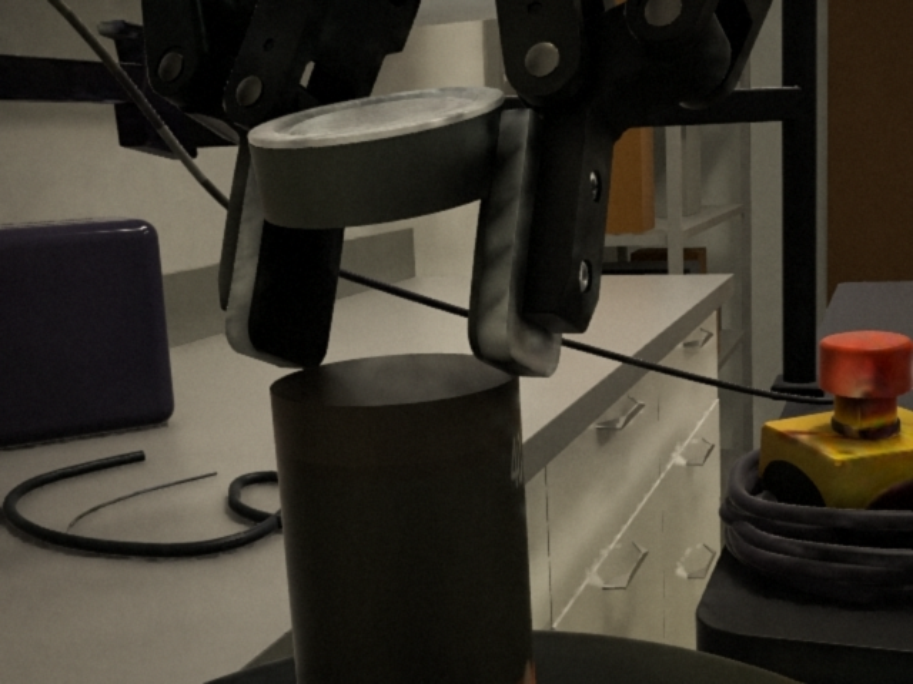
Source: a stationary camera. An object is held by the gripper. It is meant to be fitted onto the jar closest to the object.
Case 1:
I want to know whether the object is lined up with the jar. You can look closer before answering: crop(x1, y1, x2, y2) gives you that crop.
crop(180, 50, 650, 520)
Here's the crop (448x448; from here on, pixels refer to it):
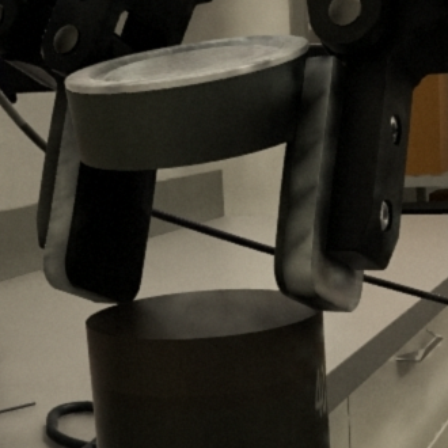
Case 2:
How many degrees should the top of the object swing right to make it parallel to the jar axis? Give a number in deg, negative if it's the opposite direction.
6
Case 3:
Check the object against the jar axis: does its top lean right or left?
Left
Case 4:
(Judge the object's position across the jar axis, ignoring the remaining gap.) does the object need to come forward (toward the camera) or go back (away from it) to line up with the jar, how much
forward, 2.3 mm
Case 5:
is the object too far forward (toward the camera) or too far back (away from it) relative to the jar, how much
too far back, 2.3 mm
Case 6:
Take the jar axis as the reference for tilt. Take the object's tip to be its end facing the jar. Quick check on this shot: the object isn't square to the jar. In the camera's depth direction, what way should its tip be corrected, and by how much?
Toward the camera, 10°
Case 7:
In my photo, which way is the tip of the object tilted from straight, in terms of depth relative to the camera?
Away from the camera
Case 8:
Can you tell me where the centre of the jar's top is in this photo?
(204, 310)
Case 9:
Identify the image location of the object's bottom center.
(199, 136)
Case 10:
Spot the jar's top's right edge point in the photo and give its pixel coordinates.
(322, 302)
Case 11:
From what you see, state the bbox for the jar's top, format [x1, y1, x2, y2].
[85, 288, 323, 337]
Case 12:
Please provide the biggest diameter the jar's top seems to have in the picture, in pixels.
238
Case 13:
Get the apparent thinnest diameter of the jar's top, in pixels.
46
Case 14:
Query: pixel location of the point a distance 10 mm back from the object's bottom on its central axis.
(189, 76)
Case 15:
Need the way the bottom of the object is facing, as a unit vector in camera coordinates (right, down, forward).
[0.15, 0.93, 0.34]
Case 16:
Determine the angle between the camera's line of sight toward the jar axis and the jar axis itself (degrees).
79
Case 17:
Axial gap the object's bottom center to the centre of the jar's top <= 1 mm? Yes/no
No
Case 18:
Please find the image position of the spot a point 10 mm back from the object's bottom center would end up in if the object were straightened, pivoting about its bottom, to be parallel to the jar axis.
(196, 75)
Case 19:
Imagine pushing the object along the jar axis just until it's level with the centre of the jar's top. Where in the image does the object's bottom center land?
(210, 307)
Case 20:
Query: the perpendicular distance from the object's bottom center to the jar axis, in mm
2.5
